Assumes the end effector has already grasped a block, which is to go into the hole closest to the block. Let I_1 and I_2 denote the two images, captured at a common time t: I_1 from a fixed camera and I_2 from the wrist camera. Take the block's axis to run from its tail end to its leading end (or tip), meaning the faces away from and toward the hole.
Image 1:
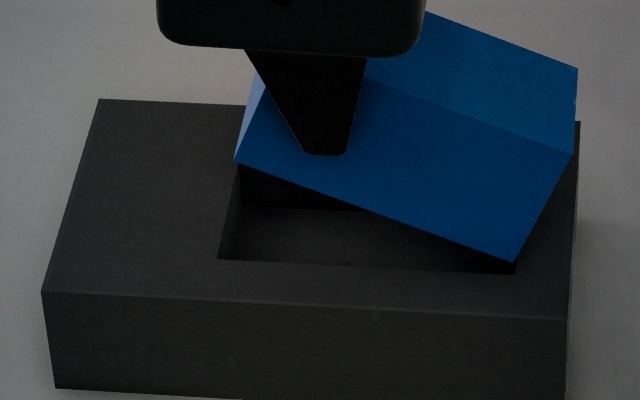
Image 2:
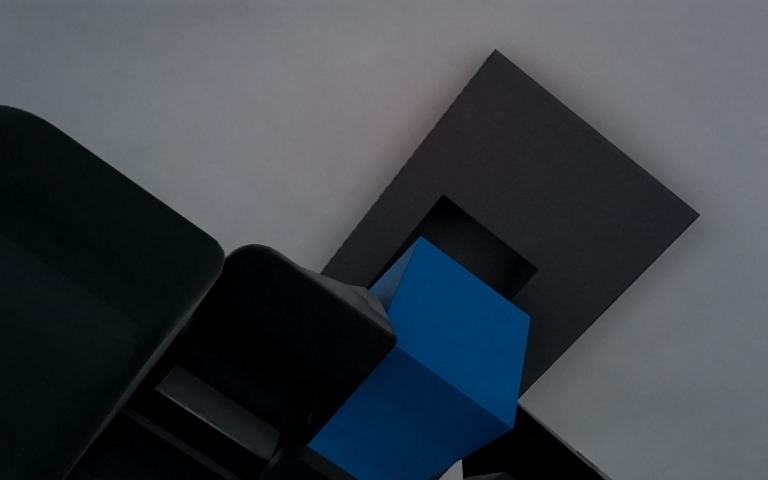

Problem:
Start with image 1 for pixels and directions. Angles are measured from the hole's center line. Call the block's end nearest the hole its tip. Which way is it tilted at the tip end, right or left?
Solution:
left

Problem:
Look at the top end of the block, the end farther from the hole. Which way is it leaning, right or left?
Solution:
Right

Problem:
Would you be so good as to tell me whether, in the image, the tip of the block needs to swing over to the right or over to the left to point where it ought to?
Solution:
It needs to swing 22° over to the right.

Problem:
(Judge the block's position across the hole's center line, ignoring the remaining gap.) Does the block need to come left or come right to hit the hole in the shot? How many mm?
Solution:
Left, 3 mm

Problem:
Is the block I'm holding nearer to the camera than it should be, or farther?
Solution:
It's nearer than it should be.

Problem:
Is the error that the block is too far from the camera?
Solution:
No

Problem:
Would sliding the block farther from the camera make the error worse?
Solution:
No
